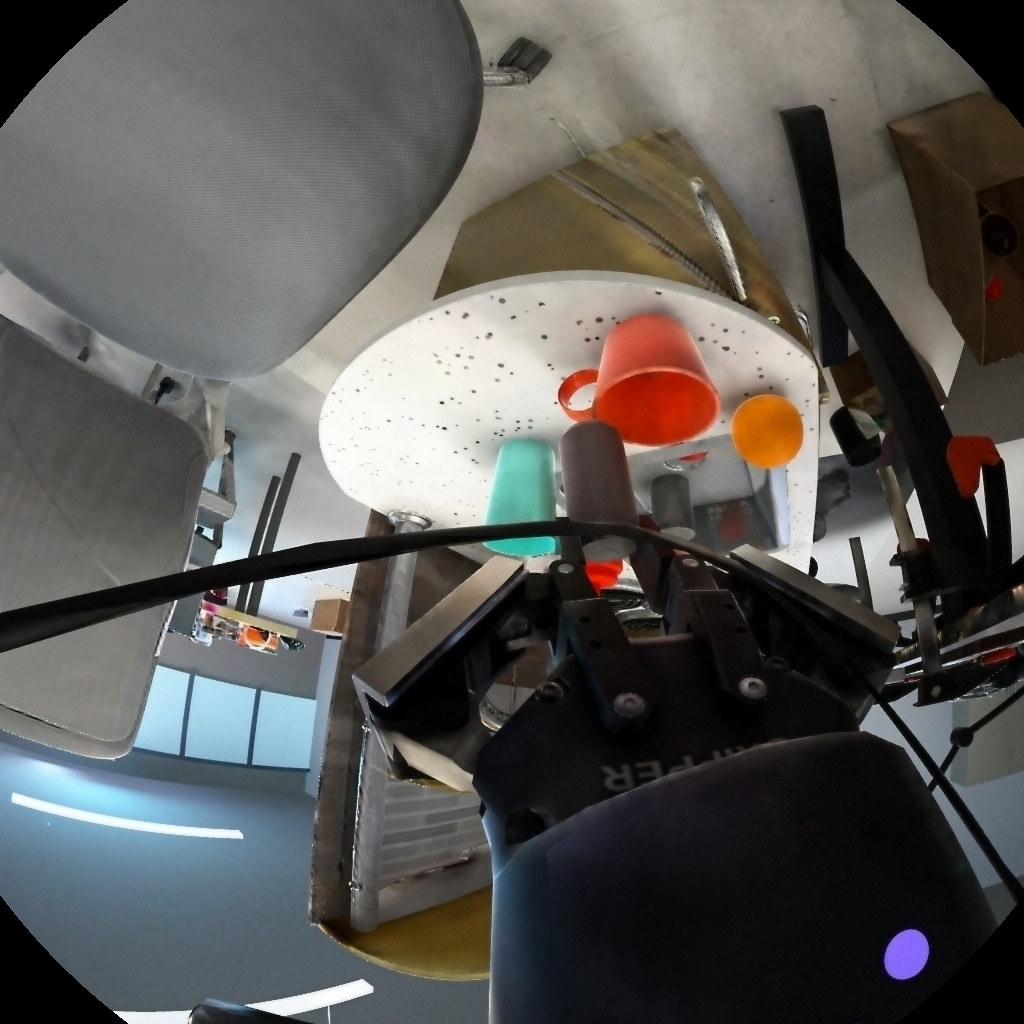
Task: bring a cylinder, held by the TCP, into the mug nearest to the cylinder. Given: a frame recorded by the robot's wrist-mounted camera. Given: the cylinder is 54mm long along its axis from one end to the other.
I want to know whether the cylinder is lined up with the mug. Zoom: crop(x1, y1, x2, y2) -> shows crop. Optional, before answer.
crop(380, 290, 810, 720)
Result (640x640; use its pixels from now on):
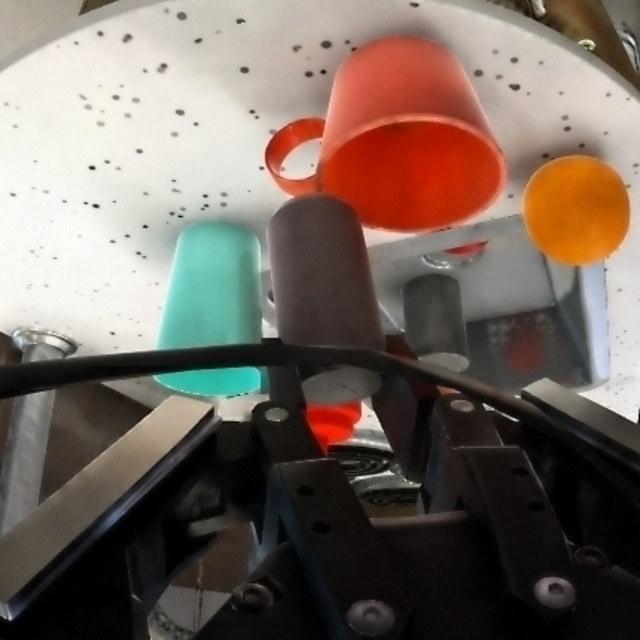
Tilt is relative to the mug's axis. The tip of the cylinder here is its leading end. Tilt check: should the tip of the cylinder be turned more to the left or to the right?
right
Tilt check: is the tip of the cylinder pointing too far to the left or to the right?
left
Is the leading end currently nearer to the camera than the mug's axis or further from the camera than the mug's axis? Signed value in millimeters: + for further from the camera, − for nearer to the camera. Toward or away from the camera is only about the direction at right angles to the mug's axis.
0.3
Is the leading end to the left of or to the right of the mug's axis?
Left
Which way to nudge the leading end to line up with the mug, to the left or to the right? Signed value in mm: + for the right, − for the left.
30.3
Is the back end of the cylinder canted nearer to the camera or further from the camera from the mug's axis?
Nearer
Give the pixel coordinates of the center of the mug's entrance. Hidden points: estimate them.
(412, 181)
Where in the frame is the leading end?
(311, 218)
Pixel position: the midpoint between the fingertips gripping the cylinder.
(330, 362)
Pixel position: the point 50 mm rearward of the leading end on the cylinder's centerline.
(336, 373)
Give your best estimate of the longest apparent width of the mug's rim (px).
177 px
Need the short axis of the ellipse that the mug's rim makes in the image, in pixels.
110 px
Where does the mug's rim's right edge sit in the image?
(499, 179)
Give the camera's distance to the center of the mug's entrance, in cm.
19.9 cm
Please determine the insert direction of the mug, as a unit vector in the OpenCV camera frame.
[0.09, -0.91, 0.41]
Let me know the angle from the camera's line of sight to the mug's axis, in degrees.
53°
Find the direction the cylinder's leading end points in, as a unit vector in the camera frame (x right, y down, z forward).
[-0.03, -0.87, 0.50]
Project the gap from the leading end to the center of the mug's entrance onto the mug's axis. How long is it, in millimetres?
11.9 mm
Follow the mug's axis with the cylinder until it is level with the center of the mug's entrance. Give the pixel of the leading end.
(311, 186)
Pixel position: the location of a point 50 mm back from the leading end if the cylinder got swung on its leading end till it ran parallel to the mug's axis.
(309, 380)
